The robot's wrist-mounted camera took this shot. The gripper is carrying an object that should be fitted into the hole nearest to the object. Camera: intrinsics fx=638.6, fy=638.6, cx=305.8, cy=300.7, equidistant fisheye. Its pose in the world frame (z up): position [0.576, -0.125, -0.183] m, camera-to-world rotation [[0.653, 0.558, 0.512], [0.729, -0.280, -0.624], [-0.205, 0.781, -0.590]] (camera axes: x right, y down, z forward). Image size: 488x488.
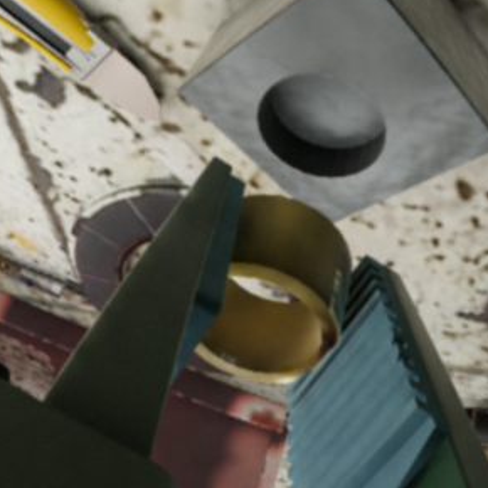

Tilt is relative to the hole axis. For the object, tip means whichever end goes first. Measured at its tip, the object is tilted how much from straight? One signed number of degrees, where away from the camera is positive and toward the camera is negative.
+9°
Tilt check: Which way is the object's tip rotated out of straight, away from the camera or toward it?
The tip is rotated 9° away from the camera.
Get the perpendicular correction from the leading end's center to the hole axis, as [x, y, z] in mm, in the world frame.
[0.3, 0.6, 0.0]
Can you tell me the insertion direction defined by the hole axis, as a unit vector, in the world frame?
[0.00, 0.00, -1.00]
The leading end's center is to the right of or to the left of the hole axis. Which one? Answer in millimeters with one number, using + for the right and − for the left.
-1
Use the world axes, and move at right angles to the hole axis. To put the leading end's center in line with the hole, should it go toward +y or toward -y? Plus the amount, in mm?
+y, 1 mm
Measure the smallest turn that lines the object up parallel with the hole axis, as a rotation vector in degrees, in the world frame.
[8, 6, 0]
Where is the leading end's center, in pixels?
(276,257)
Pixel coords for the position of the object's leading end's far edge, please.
(260,308)
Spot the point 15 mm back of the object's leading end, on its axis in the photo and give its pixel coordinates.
(256,319)
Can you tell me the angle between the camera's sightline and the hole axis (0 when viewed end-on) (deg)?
39°
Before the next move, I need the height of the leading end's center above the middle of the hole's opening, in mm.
37 mm
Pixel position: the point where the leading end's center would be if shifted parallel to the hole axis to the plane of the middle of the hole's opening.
(318,128)
